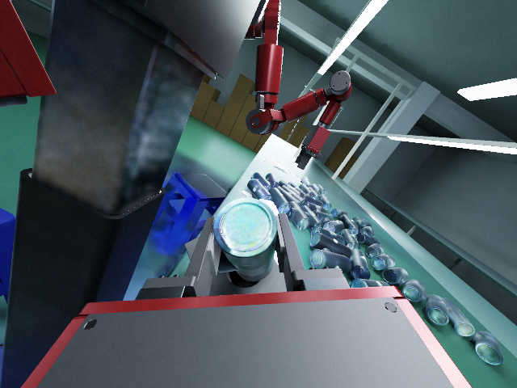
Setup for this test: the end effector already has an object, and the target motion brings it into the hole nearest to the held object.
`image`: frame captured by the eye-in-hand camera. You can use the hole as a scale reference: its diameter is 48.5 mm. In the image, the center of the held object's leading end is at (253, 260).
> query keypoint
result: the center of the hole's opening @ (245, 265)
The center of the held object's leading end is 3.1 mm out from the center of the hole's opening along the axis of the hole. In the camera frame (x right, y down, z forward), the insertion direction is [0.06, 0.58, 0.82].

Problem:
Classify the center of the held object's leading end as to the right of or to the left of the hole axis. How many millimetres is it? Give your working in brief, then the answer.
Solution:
Leading end at (253, 260), hole at (245, 265)
Gap along the axis ≈ 3.1 mm
Pushed straight in, it lands at (254, 261)
Its miss has a component of 9.2 px right
Scale that way ≈ 0.83 px/mm
Offset = 9.2 / 0.83 = 11.1 mm
Answer: 11.1 mm right
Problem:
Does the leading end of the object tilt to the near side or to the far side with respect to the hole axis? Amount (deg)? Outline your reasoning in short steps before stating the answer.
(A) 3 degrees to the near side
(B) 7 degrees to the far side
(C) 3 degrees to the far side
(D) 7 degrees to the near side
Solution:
If it were straight, the object would be seen about 17° from end-on
It's seen about 14° from end-on
Its tail end leans 17 - 14 = 3° to the near side, so its leading end points to the far side
Answer: C
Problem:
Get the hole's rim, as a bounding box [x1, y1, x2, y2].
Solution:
[225, 246, 265, 287]
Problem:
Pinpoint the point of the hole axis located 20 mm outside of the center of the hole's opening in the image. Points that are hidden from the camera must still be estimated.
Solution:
(243, 260)
